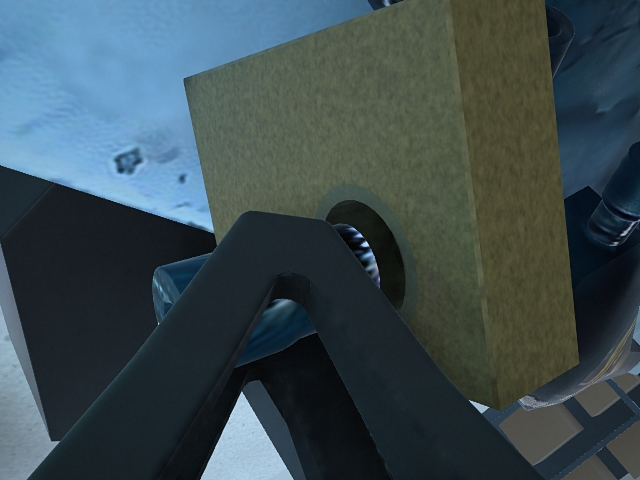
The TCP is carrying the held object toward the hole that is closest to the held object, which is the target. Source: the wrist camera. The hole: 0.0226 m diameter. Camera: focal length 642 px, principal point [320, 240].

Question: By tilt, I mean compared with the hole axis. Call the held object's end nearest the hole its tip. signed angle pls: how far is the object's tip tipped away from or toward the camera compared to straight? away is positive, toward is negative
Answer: -3°
